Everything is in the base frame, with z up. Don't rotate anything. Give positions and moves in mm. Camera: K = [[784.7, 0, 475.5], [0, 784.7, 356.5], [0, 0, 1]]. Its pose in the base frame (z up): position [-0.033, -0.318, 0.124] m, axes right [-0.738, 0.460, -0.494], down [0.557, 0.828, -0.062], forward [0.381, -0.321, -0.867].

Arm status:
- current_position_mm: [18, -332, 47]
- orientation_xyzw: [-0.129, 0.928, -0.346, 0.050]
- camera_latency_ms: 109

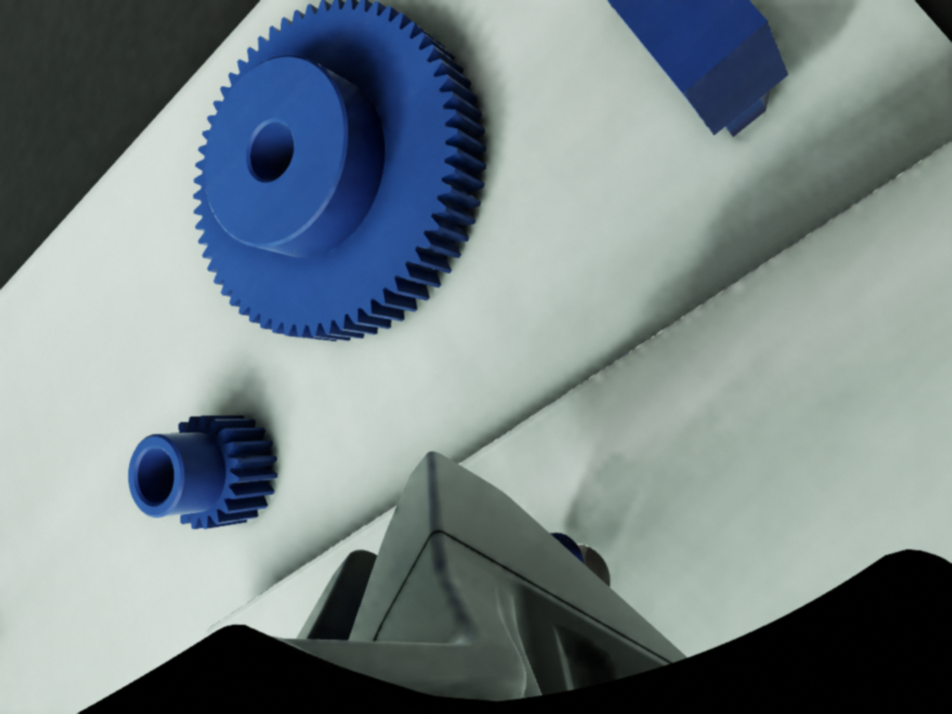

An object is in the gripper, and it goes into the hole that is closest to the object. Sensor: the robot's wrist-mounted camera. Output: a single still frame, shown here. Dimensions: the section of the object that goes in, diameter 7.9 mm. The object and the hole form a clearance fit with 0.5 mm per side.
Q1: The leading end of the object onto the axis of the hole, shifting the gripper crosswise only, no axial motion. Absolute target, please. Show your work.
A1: Now at [18, -332, 47]
Move by [1, 3, 0]
x: 18 + 1 = 19
y: -332 + 3 = -329
z: 47 + 0 = 47
=> [19, -329, 47]
